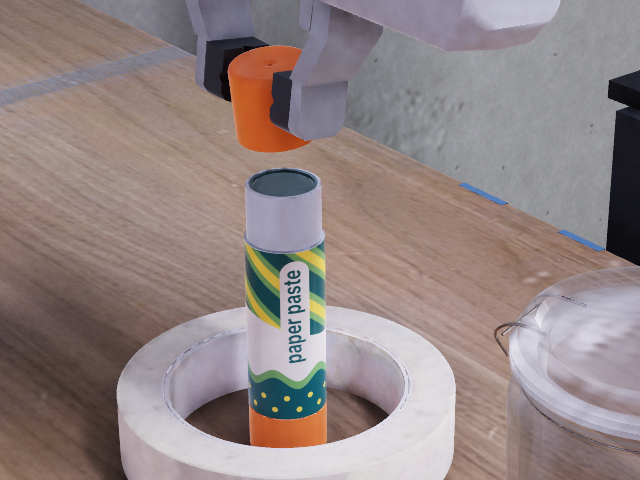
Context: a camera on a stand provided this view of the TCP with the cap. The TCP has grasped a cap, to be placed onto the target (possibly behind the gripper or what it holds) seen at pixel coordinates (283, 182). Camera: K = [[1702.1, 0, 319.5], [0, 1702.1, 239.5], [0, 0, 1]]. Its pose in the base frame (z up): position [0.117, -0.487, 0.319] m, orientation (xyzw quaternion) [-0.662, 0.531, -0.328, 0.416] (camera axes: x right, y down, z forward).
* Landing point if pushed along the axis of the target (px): [279, 180]
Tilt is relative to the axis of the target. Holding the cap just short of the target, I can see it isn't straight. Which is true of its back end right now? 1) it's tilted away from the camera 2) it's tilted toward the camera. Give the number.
2
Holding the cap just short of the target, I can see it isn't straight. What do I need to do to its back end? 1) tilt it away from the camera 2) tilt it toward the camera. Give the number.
1
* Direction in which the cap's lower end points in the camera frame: [0.10, 0.85, 0.52]
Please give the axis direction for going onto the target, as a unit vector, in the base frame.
[0.00, 0.00, -1.00]
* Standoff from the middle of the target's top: 16.5 mm
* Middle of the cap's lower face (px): [278, 132]
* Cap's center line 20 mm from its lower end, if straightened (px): [277, 72]
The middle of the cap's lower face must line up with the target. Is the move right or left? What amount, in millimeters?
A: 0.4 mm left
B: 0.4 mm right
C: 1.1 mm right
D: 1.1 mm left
C
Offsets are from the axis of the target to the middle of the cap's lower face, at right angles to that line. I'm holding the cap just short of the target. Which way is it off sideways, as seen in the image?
Left.
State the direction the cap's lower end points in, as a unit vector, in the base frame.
[0.11, -0.07, -0.99]
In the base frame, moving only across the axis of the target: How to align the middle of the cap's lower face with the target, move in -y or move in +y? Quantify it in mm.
-y, 1.5 mm
